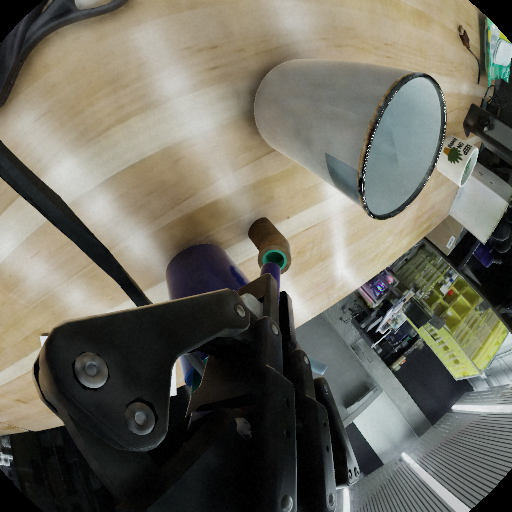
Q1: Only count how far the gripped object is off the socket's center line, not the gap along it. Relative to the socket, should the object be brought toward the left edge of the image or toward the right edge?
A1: It should be brought toward the right edge.

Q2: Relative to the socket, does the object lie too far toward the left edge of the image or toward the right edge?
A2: It lies too far toward the left edge.

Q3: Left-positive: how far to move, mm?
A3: -2.1 mm

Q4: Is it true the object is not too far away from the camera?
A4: Yes

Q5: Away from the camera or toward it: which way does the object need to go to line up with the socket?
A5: away

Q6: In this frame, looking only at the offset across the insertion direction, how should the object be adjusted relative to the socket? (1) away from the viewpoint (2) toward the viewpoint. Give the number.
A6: 1
